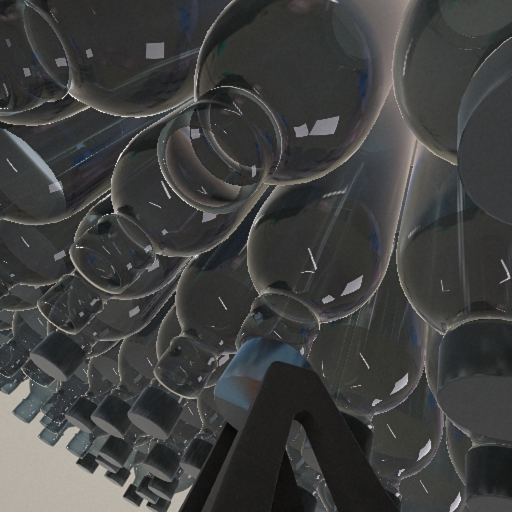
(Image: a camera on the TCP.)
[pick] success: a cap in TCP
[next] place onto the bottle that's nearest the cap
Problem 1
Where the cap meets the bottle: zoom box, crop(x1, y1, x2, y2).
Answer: crop(200, 280, 350, 430)
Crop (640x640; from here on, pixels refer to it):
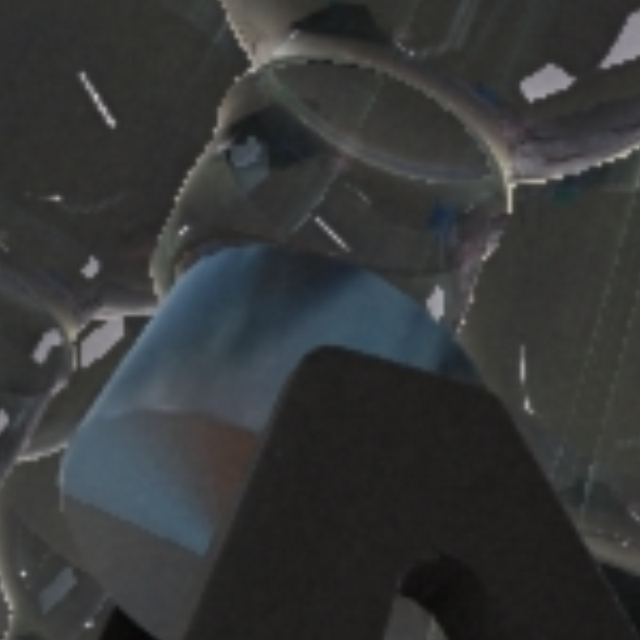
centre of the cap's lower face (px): (323, 389)
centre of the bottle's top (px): (289, 323)
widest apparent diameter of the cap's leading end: 369 px
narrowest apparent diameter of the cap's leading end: 232 px
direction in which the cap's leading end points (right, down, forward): [0.41, -0.47, 0.78]
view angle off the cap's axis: 51 degrees
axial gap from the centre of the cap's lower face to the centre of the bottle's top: 3.9 mm
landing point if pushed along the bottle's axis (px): (340, 348)
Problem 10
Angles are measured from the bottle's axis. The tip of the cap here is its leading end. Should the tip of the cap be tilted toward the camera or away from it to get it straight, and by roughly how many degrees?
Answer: Toward the camera, 10°
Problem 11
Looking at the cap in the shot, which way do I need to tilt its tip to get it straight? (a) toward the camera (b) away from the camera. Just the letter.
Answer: a
